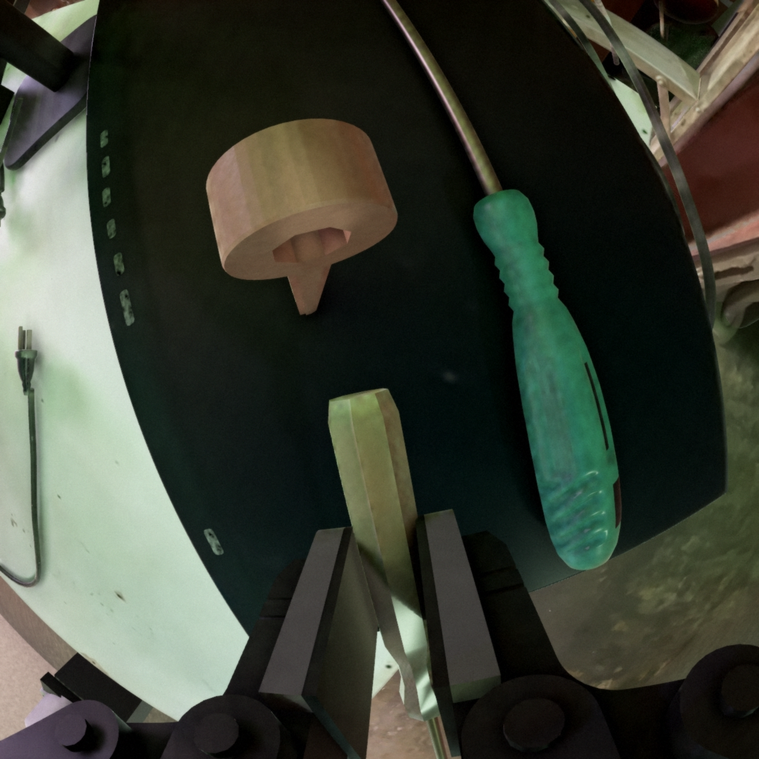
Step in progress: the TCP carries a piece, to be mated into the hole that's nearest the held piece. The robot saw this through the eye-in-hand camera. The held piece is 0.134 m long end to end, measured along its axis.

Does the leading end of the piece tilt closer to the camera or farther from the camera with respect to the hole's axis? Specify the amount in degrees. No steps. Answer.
1° farther
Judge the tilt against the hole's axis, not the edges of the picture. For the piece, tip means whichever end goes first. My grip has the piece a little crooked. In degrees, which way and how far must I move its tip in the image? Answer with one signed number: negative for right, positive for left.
6°
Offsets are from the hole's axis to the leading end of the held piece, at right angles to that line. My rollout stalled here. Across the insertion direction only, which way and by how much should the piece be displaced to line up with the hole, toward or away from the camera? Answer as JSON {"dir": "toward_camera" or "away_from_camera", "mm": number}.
{"dir": "toward_camera", "mm": 4}
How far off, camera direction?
4 mm too far from the camera.
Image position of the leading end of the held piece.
(357, 394)
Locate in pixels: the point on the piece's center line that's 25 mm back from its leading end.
(387, 534)
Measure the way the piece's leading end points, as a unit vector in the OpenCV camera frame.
[-0.20, -0.98, -0.04]
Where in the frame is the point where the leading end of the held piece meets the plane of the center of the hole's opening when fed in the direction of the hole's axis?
(314, 252)
